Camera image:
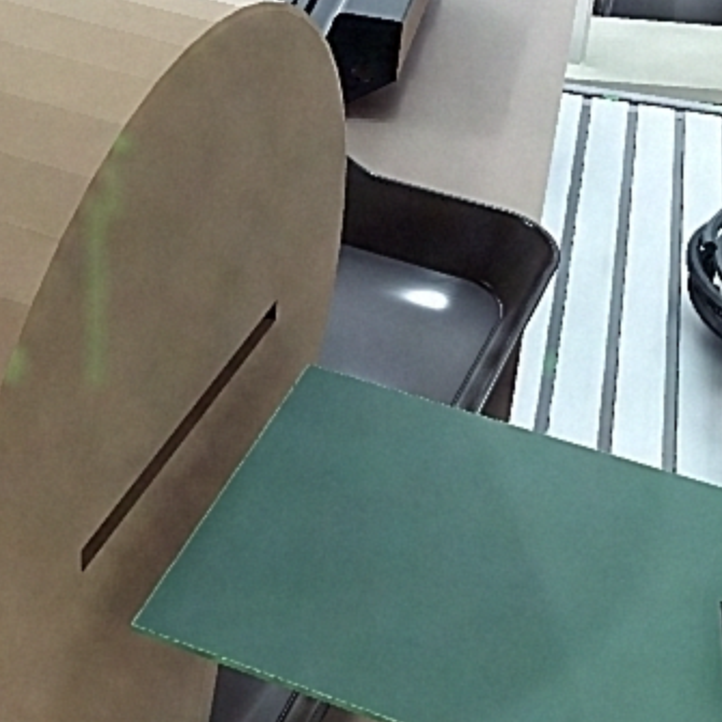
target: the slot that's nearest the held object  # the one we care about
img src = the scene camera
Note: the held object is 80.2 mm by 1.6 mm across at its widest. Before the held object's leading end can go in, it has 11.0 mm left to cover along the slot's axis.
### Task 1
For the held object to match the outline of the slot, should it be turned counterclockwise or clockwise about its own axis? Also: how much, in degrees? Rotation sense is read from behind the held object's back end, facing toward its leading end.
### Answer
Clockwise, 1 deg
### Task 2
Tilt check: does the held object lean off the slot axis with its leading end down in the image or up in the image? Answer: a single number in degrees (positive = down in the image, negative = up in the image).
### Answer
1
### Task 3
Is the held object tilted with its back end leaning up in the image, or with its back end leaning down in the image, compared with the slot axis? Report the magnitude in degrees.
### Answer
Up, 1 deg
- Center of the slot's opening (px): (189, 422)
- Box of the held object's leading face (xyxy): [130, 363, 308, 630]
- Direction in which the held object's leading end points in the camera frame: [-0.92, -0.25, 0.30]
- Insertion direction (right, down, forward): [-0.92, -0.27, 0.29]
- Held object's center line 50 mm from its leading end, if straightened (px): (476, 569)
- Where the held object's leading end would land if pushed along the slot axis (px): (177, 465)
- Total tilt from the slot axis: 1 deg
